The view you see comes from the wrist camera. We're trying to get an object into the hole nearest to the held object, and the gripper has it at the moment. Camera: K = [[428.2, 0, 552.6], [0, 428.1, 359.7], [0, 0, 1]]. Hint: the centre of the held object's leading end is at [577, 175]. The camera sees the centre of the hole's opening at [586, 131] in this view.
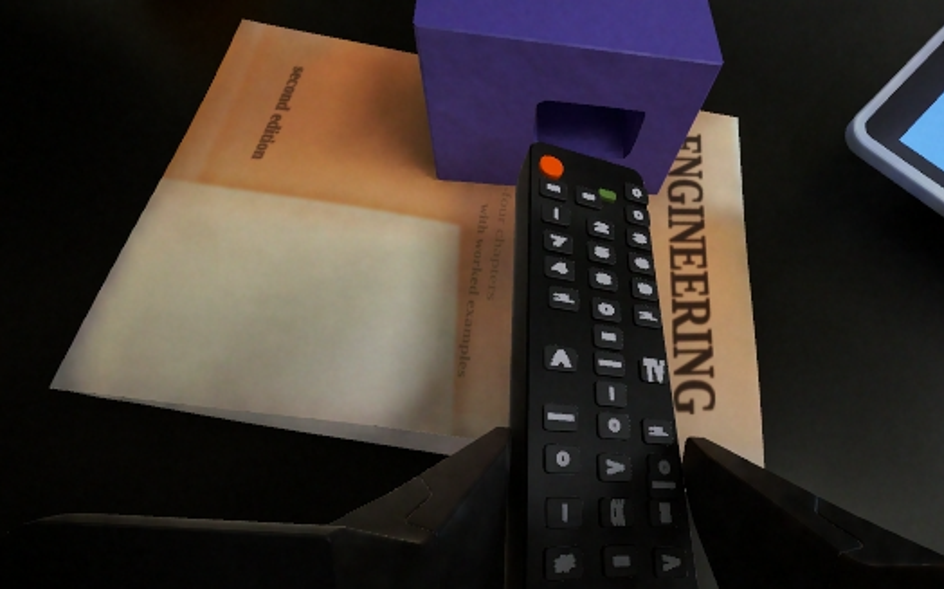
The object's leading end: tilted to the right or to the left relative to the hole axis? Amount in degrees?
Right, 1 degree
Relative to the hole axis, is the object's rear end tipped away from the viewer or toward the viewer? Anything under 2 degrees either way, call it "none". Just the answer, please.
none
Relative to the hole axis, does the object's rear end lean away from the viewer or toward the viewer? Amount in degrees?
Away, 1 degree
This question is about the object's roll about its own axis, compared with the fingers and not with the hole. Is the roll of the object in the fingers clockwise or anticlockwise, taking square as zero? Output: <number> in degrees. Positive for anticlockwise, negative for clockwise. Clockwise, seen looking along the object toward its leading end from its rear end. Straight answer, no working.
-20
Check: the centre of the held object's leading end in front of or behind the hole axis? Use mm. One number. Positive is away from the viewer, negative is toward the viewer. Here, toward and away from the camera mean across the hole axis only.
-13
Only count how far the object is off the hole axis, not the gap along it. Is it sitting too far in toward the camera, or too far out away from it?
Too far in toward the camera
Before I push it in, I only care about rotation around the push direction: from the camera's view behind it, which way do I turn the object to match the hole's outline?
Counterclockwise
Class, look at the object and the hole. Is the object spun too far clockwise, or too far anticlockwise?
clockwise
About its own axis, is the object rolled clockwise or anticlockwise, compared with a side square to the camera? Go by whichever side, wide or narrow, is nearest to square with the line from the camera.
Clockwise
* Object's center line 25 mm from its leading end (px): [580, 239]
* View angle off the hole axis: 41 degrees
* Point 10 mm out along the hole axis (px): [588, 151]
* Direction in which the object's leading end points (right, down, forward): [-0.02, -0.94, 0.35]
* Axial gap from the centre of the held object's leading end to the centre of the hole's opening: 34 mm
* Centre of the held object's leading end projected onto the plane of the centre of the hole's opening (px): [573, 102]
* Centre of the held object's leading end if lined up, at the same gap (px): [591, 201]
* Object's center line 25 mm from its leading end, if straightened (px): [581, 238]
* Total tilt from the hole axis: 1 degree
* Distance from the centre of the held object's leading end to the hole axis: 13 mm
